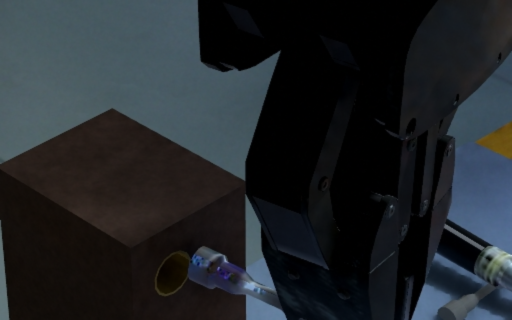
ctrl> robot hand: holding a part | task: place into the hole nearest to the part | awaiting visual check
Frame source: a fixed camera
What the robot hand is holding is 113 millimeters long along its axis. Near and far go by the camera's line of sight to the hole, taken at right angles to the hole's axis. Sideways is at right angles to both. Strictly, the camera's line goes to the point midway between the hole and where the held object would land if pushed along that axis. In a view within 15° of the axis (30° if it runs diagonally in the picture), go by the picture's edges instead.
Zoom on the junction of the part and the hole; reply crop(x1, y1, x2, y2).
crop(130, 120, 330, 320)
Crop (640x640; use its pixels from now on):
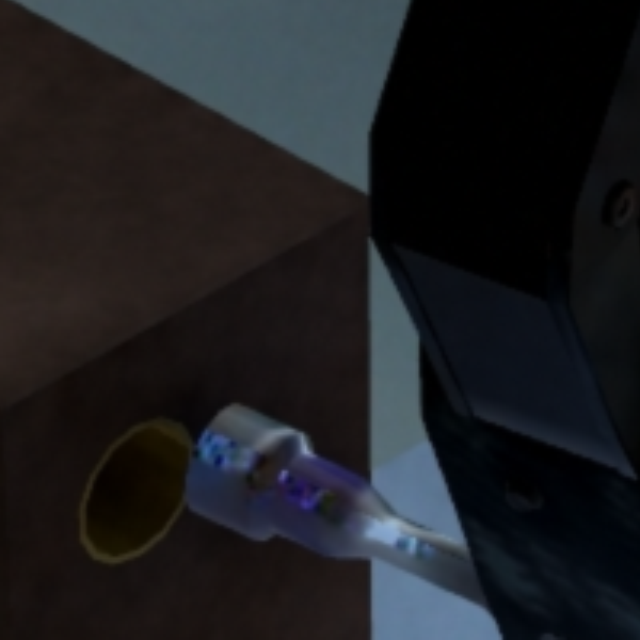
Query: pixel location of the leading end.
(217, 457)
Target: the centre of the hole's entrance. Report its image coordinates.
(137, 491)
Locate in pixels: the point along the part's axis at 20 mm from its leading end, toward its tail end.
(406, 543)
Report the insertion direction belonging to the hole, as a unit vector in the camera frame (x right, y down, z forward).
[-0.71, -0.38, 0.59]
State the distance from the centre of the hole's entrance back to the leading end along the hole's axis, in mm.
4.2 mm
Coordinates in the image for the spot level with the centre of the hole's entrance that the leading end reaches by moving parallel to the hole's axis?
(184, 438)
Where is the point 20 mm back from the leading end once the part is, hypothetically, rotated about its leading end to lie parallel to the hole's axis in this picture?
(376, 552)
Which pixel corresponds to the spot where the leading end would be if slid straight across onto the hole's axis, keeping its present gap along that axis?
(169, 510)
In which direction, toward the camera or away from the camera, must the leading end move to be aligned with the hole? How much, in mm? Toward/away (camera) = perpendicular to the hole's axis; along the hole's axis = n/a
toward, 2.0 mm
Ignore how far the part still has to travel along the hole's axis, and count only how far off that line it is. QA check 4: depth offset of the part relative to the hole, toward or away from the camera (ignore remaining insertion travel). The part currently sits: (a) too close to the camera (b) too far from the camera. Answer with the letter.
b
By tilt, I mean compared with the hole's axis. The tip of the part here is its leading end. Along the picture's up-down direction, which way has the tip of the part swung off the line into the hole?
Downward
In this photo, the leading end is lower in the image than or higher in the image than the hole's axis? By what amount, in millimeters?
higher, 6.2 mm
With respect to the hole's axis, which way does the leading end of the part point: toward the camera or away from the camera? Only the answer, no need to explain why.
toward
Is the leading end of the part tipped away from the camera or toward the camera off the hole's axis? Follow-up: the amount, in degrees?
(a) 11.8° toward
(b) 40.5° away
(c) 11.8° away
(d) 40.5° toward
a
